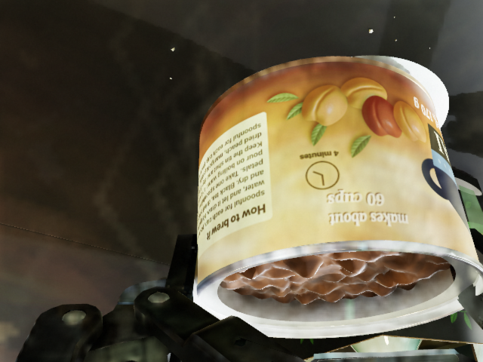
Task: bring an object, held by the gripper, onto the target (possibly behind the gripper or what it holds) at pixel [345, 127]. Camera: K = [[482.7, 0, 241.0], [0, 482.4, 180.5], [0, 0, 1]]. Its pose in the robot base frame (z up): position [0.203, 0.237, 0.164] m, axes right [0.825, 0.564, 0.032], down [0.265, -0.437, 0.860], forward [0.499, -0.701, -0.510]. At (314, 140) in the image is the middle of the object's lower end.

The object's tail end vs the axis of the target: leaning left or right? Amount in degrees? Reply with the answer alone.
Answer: 0°

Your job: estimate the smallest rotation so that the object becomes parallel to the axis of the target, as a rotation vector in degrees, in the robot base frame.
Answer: [0, 1, 0]

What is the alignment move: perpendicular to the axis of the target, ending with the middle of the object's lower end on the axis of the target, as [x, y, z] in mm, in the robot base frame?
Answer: [6.9, 9.5, 0.0]

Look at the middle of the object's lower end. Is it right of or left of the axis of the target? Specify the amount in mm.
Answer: Left, 11.6 mm

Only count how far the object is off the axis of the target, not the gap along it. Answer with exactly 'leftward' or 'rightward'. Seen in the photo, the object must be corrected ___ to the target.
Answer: rightward

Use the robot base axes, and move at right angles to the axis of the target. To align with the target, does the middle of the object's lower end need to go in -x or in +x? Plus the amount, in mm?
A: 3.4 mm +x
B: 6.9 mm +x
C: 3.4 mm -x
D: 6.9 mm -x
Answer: B

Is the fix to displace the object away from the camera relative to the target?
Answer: No

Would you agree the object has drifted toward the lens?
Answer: No

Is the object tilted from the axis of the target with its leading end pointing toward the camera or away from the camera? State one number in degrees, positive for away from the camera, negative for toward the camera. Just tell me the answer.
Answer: 0

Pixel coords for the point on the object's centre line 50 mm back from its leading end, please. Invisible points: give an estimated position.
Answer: (330, 269)

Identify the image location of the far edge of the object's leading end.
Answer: (325, 194)

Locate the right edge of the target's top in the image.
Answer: (449, 109)

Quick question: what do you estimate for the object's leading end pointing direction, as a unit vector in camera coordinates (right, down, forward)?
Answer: [-0.02, -0.86, 0.52]

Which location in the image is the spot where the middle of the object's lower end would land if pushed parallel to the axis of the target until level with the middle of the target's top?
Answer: (313, 134)

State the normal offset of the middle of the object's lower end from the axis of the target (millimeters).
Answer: 11.7 mm
